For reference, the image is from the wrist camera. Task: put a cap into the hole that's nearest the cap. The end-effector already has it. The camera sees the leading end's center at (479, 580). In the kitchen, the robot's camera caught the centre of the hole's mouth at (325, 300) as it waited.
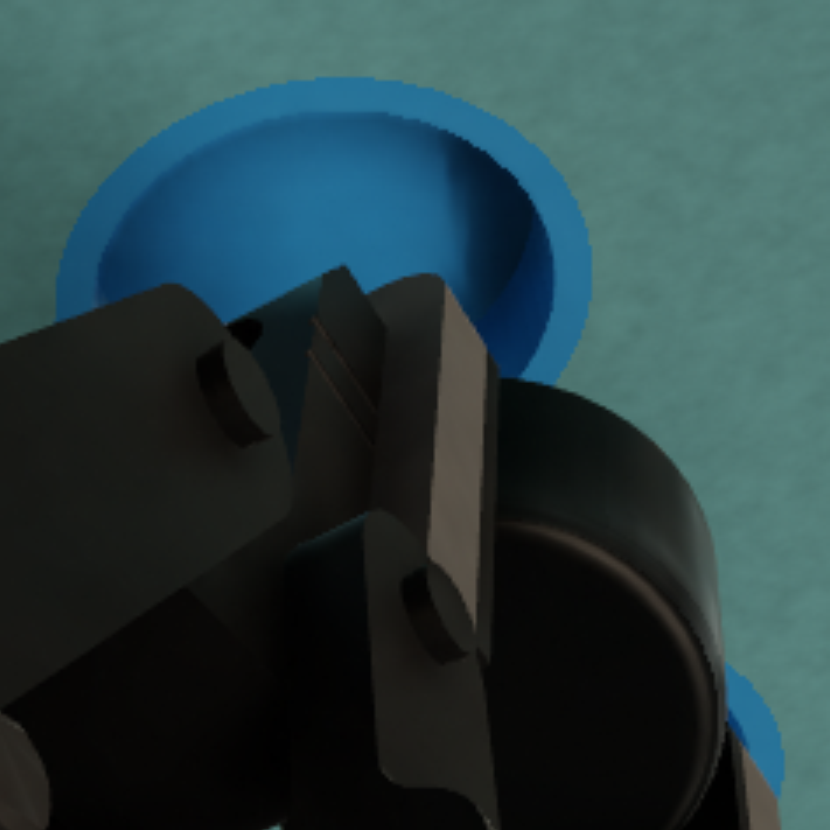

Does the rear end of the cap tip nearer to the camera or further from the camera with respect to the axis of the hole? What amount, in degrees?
nearer, 12°

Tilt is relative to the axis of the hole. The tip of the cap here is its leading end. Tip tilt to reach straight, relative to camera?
12° toward the camera.

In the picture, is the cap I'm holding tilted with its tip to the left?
No

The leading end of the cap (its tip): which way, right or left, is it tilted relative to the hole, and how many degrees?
Right, 7°

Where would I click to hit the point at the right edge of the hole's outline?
(553, 258)

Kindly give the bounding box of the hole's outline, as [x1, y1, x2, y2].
[93, 110, 554, 476]

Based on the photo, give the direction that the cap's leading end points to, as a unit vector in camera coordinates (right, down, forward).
[0.05, -0.43, 0.90]

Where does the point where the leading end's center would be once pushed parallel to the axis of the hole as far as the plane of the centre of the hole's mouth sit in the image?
(419, 288)

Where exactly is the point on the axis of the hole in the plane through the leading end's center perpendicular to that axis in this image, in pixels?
(374, 594)

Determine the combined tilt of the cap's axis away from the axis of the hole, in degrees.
14°
